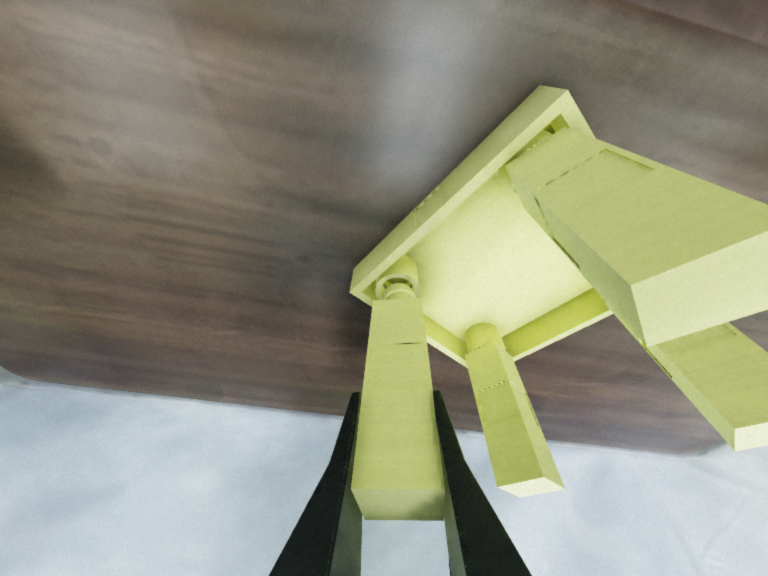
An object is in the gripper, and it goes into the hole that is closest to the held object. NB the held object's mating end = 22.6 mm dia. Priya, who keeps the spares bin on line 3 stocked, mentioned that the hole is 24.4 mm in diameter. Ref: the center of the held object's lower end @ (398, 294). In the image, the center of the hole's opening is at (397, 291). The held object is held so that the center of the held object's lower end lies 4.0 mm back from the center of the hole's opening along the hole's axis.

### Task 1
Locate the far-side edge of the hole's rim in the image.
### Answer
(397, 303)
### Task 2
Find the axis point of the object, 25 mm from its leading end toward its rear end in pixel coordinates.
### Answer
(398, 317)
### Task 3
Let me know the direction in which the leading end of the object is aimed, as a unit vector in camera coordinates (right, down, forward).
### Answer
[0.04, -0.57, 0.82]
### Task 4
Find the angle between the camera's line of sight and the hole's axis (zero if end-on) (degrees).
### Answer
40
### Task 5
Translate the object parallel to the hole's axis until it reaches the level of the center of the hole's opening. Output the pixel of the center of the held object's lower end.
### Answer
(398, 290)
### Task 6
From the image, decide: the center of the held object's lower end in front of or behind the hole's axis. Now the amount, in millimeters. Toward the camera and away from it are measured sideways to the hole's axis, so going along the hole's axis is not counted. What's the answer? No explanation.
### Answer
0.2 mm in front
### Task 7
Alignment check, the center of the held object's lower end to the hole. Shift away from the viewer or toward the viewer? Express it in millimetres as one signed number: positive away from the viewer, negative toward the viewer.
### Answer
0.2
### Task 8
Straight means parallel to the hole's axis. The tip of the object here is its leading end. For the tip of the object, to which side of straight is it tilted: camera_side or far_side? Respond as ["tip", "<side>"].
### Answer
["tip", "far_side"]
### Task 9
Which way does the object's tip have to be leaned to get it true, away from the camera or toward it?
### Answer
Toward
